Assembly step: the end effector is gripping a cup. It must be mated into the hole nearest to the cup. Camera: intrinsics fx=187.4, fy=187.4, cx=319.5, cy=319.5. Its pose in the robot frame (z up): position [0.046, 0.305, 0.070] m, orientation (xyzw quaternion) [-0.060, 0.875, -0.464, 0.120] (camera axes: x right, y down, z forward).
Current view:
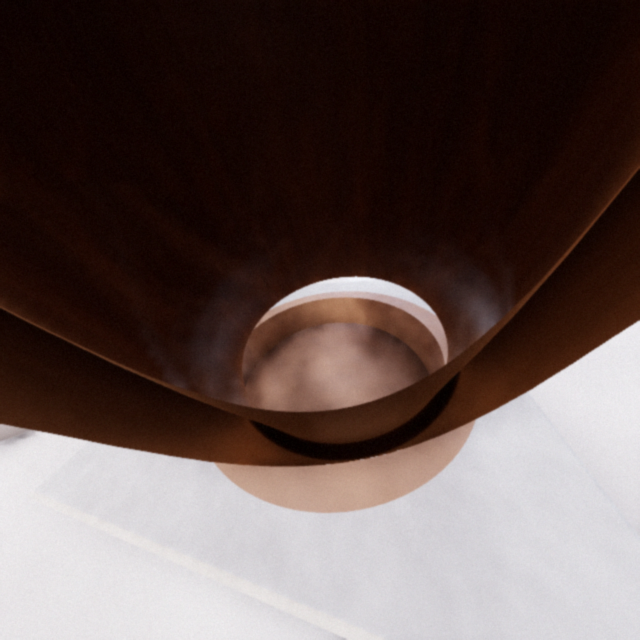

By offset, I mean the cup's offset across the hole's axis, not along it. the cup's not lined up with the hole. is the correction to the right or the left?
to the left
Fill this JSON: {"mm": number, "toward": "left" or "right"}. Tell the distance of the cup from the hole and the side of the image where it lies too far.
{"mm": 3.2, "toward": "right"}
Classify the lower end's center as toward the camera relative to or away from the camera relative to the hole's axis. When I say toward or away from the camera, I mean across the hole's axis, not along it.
Toward
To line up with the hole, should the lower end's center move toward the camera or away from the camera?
Away
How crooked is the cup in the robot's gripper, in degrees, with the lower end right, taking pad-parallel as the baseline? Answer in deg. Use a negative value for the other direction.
0
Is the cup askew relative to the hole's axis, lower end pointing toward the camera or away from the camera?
Away
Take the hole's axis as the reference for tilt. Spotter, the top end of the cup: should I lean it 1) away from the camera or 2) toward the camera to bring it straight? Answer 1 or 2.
1
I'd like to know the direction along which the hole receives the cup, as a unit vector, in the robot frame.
[0.00, 0.00, -1.00]
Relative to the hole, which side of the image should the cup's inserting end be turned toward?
Left
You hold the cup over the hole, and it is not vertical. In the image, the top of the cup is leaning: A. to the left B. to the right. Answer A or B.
A
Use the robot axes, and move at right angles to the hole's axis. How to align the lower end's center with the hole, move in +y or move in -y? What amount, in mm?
-y, 4.4 mm
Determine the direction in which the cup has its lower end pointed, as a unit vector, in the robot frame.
[-0.02, -0.21, -0.98]
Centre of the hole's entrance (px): (326, 344)
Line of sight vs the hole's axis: 50 deg
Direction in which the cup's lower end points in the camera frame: [0.22, 0.69, 0.69]
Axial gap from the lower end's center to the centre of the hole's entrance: 8.6 mm
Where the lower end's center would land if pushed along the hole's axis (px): (337, 353)
